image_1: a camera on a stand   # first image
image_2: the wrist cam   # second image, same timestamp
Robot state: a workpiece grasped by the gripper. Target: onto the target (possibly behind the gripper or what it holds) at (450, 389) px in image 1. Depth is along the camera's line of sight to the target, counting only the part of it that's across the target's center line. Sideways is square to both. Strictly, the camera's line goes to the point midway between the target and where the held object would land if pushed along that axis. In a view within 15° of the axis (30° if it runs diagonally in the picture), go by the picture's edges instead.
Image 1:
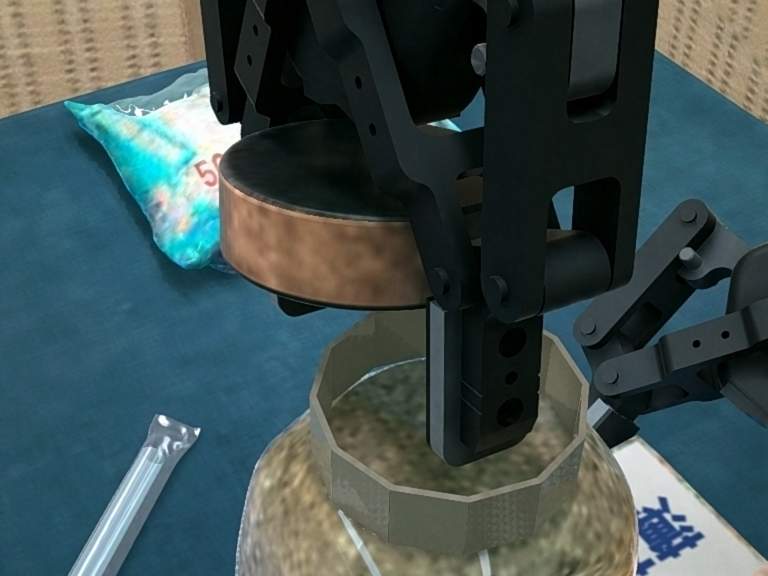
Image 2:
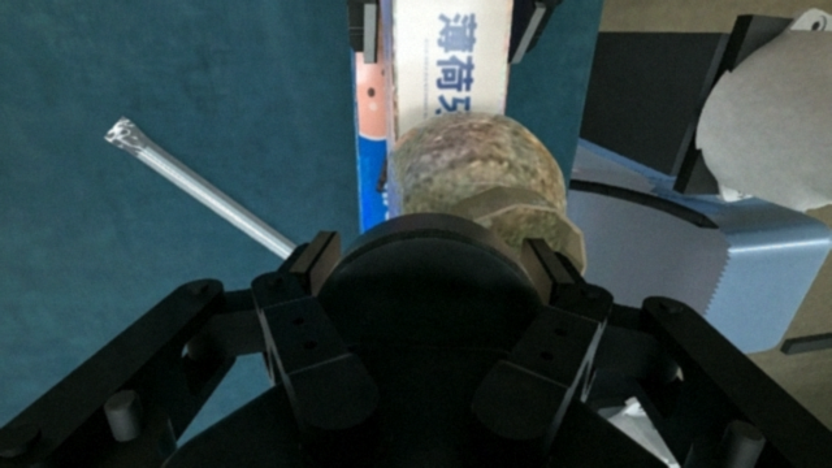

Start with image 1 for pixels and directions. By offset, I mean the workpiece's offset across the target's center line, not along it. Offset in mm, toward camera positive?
-28.8 mm

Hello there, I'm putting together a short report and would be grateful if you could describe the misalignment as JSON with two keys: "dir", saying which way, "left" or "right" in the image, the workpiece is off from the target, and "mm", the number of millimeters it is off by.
{"dir": "left", "mm": 18.8}

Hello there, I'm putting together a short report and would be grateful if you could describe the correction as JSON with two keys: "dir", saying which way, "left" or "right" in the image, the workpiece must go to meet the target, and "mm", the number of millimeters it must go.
{"dir": "right", "mm": 18.8}

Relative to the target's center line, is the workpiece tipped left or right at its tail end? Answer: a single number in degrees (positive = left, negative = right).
-1

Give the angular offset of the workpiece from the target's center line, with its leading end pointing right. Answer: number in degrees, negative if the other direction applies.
-1

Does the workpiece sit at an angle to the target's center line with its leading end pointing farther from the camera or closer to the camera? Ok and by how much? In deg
Closer, 16°

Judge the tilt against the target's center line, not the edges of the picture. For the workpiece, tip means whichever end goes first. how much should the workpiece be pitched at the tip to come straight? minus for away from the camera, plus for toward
-16°
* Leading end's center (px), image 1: (369, 248)
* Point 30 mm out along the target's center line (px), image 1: (459, 282)
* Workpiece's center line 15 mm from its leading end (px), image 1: (372, 184)
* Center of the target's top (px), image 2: (512, 277)
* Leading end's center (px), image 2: (428, 310)
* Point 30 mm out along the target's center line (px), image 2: (552, 332)
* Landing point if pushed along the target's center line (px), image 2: (420, 286)
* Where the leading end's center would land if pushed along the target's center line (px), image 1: (368, 295)
